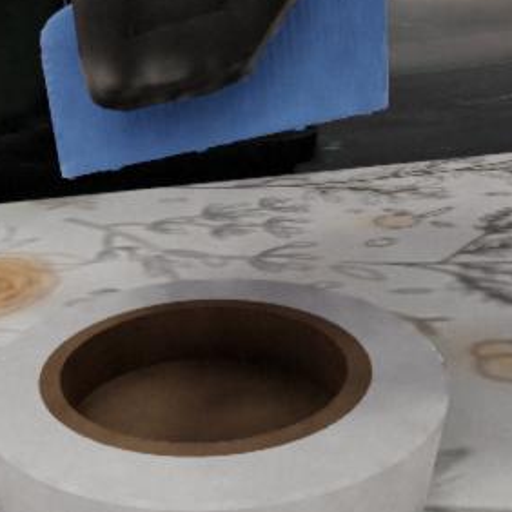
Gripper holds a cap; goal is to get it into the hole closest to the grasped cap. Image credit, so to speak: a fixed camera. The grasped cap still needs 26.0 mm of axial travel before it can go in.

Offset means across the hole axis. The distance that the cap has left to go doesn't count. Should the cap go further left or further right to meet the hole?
left

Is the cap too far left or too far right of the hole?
right

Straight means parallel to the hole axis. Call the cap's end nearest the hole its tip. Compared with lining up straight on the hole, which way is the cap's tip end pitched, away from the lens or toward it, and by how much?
Toward the lens, 13°

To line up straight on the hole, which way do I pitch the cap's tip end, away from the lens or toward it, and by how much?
Away from the lens, 13°

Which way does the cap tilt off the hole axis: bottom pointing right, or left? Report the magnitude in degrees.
7 deg right

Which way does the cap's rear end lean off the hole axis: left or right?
left

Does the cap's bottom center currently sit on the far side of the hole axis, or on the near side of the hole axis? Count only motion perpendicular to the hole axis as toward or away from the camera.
near side

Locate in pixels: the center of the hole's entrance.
x=198, y=365

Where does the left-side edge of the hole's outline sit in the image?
x=60, y=370

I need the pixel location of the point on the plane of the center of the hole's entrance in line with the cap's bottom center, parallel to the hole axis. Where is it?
x=215, y=372
